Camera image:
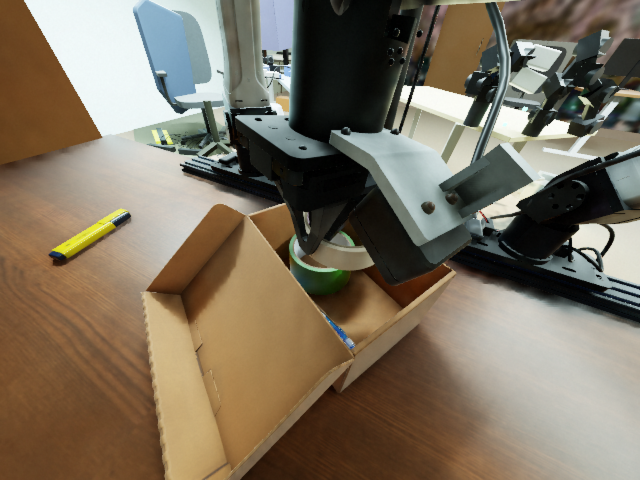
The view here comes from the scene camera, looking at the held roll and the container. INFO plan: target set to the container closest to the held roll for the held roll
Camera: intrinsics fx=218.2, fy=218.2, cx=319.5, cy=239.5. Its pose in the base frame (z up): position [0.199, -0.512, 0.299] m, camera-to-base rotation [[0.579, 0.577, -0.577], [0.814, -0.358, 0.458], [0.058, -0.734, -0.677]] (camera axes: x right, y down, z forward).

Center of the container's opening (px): (340, 241)
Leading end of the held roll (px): (342, 236)
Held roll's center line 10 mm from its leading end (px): (344, 229)
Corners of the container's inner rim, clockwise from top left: (248, 216), (335, 189), (451, 272), (350, 351)
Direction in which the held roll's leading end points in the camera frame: [-0.08, 0.72, 0.69]
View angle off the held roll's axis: 48°
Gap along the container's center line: 9 mm
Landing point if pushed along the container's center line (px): (341, 242)
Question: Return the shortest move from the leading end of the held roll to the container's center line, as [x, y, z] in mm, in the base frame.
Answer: [-1.9, -0.5, 0.0]
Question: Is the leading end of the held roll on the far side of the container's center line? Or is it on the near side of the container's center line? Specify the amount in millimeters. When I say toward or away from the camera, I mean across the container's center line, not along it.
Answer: Near side, 1 mm
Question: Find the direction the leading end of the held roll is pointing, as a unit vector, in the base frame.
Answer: [-0.03, 0.00, -1.00]
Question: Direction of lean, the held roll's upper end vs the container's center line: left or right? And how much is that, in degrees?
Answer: Right, 1°
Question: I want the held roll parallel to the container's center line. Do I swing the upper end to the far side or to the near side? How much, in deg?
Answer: Far side, 1°
